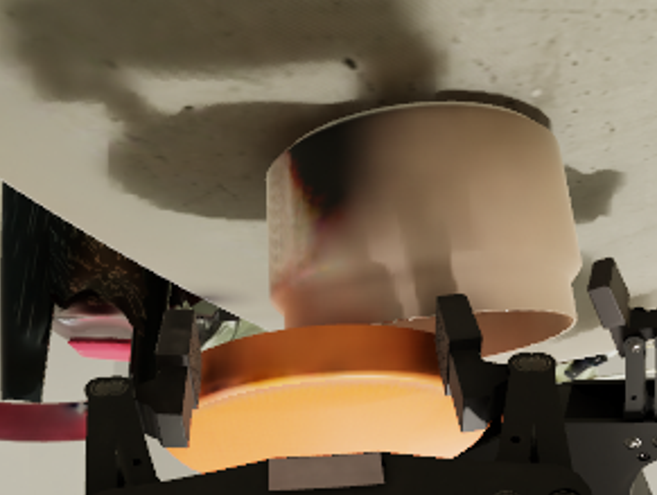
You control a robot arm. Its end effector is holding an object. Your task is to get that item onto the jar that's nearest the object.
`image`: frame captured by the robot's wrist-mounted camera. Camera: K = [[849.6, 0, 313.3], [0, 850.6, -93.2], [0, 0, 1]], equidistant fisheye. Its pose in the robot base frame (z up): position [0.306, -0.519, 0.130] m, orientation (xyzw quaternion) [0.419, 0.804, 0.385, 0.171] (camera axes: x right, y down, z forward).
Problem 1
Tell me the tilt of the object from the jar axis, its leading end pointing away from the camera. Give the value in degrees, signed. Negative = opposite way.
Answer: 16
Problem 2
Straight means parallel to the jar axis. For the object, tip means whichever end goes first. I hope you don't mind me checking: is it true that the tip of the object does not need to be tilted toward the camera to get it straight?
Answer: No
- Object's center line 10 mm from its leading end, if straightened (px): (326, 432)
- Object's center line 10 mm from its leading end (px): (327, 430)
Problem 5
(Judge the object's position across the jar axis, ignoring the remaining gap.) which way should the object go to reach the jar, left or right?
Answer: right
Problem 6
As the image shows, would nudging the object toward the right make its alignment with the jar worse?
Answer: No
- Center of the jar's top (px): (431, 344)
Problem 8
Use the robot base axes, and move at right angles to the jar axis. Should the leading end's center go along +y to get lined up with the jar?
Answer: Yes
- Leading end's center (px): (324, 398)
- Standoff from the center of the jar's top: 13.7 mm
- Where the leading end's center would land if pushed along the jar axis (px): (322, 352)
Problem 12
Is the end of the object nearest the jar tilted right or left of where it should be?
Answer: left
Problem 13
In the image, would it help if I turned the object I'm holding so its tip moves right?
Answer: Yes
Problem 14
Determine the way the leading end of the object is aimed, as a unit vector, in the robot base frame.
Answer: [0.24, 0.16, -0.96]
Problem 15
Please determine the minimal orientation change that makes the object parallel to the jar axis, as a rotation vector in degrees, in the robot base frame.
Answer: [-9, 14, 0]
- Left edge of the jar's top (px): (284, 355)
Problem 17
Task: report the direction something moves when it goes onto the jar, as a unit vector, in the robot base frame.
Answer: [0.00, 0.00, -1.00]
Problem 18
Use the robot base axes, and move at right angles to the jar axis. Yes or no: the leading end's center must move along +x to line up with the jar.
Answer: No
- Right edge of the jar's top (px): (575, 325)
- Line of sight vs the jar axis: 80°
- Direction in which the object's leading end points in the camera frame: [-0.06, -0.55, 0.83]
